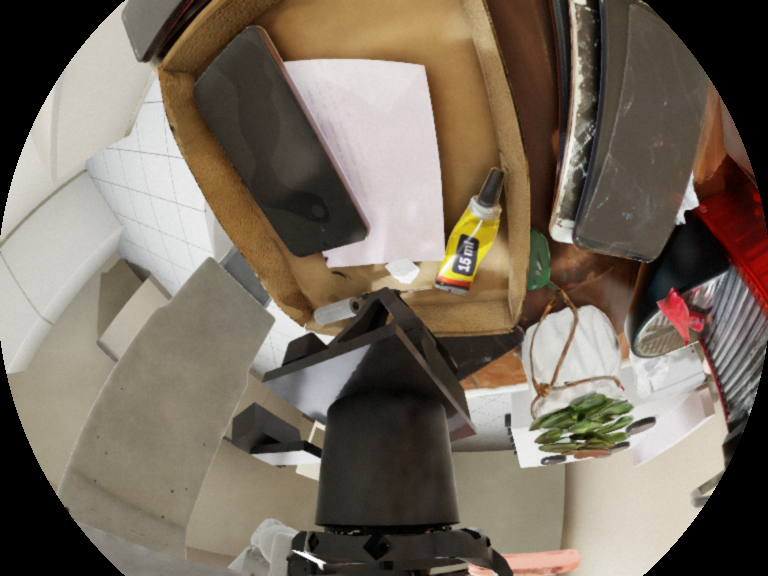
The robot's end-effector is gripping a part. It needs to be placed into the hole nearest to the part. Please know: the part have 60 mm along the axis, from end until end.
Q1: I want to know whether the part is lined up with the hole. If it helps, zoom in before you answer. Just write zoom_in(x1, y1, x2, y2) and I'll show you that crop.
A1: zoom_in(320, 250, 420, 350)
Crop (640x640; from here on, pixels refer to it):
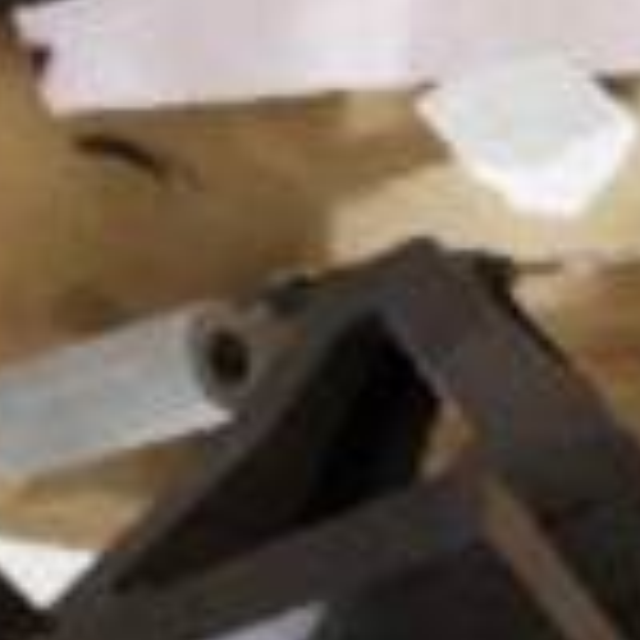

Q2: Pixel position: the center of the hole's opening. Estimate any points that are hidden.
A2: (228, 357)

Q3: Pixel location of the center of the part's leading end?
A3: (282, 299)

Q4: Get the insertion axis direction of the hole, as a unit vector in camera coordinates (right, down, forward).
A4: [-0.81, 0.27, 0.52]

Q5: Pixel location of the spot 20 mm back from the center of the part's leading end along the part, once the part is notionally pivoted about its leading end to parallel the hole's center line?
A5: (412, 256)

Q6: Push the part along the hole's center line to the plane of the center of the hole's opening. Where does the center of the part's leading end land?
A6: (252, 309)

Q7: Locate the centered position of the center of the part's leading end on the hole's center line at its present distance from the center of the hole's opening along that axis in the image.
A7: (258, 347)

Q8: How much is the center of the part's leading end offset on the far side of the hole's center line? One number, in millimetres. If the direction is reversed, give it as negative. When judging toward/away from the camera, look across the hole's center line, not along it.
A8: 7.6

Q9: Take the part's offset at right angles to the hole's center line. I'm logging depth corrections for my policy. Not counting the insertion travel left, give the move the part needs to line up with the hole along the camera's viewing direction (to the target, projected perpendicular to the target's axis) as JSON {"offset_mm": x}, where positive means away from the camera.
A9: {"offset_mm": -7.6}

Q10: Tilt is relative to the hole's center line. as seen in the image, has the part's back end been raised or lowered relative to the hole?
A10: it's been lowered.

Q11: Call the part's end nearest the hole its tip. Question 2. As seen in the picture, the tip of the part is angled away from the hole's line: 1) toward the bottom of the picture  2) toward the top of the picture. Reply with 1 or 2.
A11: 2

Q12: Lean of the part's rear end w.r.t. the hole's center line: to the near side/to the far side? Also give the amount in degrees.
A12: 5 degrees to the near side

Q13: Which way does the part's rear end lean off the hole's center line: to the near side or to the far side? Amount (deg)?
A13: 5 degrees to the near side
